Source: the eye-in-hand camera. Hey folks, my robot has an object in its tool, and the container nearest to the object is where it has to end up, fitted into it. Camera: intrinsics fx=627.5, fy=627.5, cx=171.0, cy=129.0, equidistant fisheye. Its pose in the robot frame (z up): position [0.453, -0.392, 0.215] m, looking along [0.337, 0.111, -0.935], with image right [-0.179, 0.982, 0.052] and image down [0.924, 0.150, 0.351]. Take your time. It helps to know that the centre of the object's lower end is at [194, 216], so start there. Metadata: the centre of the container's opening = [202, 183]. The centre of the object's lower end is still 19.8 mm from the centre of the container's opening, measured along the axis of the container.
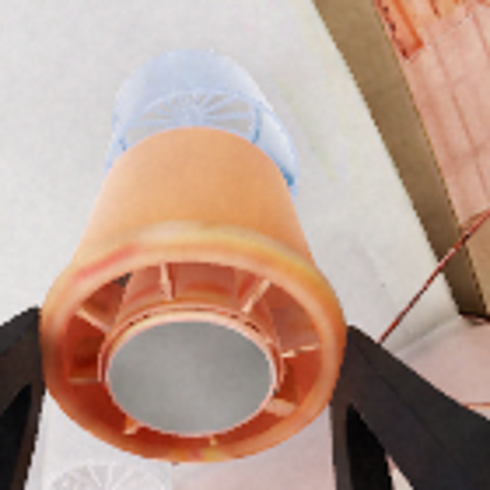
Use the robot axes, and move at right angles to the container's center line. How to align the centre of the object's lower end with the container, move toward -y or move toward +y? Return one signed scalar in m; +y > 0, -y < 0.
0.004
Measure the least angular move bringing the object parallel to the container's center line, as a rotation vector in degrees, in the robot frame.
[-5, -2, 0]
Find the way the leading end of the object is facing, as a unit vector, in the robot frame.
[-0.04, 0.09, -1.00]
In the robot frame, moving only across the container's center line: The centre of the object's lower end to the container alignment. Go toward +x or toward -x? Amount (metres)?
0.000 m
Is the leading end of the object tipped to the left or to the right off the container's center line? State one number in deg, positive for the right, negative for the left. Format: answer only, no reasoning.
6
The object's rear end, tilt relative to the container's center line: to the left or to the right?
left
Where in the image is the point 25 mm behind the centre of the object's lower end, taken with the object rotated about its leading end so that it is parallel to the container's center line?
[204, 270]
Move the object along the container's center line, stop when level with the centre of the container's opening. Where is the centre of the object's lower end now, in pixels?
[188, 182]
